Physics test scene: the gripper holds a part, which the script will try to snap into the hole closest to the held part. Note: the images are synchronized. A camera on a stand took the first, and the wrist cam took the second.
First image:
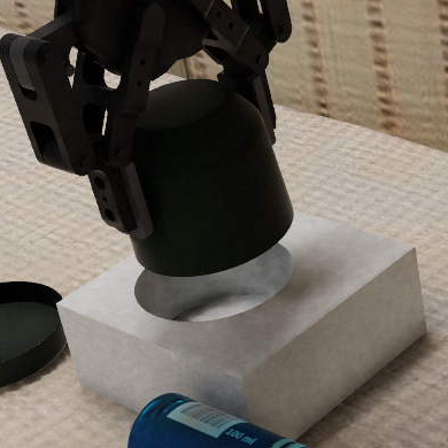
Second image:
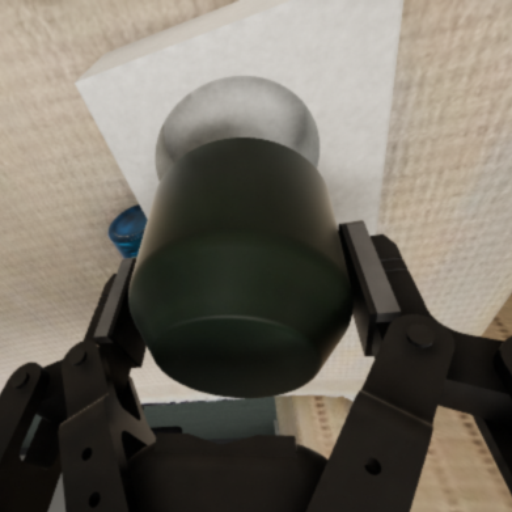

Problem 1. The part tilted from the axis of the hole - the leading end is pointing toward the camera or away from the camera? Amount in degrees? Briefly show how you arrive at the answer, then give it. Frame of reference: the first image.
Leading end at (213, 229)
50 mm back along its center line: (184, 135)
If it were straight, that would be at (192, 133)
The difference has a component of 0.7 px toward the camera
At about 0.94 px/mm, that's 0.7 / 0.94 = 0.7 mm
Its tail end leans asin(0.7 / 50) = 1° that way, so its leading end points away from the camera
So: Away, 1 degree

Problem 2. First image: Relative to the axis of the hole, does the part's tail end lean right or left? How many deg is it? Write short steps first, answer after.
Leading end at (213, 229)
50 mm back along its center line: (184, 135)
If it were straight, that would be at (192, 133)
The difference has a component of 8.1 px left
At about 2.26 px/mm, that's 8.1 / 2.26 = 3.6 mm
Its tail end leans asin(3.6 / 50) = 4° that way, so its leading end points right
So: Left, 4 degrees

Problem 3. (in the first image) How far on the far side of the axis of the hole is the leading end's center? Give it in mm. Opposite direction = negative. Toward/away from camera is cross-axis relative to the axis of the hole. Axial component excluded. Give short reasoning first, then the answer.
The first image: leading end at (213, 229), hole at (213, 276)
The second image: leading end at (238, 223), hole at (235, 166)
Let g be the gap along the axis, d the offset away from the first image's camera, and s the offset to the right in the first image
s ≈ 4.7 mm
In the first image it looks 20.9 mm out along the axis: 0.86 g + 0.5 d = 20.9
In the second image it looks 23.9 mm out along the axis: 0.48 g - 0.75 d + 0.45 s = 23.9
Solving: g = 30.0 mm, d = -9.8 mm
So: -9.8
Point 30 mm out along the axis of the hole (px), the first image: (201, 222)
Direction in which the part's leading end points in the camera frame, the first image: [0.21, 0.82, 0.54]
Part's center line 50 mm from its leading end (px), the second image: (234, 318)
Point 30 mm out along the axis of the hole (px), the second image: (238, 202)
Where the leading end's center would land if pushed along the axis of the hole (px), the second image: (235, 186)
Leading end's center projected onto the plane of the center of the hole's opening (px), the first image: (225, 284)
